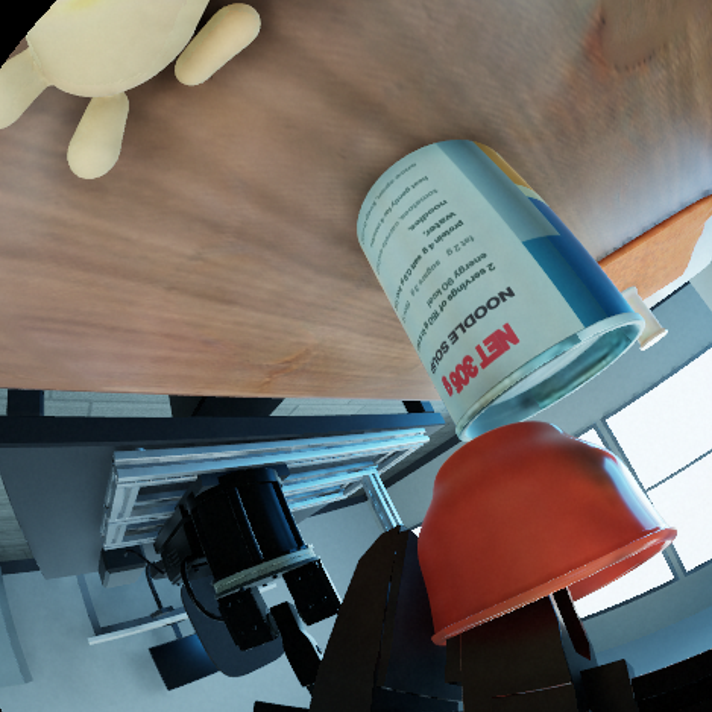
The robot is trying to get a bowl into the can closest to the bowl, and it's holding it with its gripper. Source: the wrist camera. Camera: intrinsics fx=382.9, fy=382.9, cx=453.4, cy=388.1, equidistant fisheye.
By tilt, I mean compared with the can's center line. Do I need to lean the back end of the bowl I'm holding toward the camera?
No.
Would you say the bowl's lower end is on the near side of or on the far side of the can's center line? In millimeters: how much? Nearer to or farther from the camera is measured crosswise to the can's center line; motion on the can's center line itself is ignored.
Can't tell exactly from this view: somewhere between 39.0 mm to the near side and 28.0 mm to the near side. I'd look again from closer, or from another side.
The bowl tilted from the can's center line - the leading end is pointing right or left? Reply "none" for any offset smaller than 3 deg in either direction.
none
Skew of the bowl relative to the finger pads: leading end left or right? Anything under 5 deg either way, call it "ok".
Left
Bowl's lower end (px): (498, 460)
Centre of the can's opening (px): (556, 386)
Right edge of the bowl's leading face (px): (557, 426)
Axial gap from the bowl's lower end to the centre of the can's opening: 12.3 mm
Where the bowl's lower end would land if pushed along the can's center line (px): (470, 410)
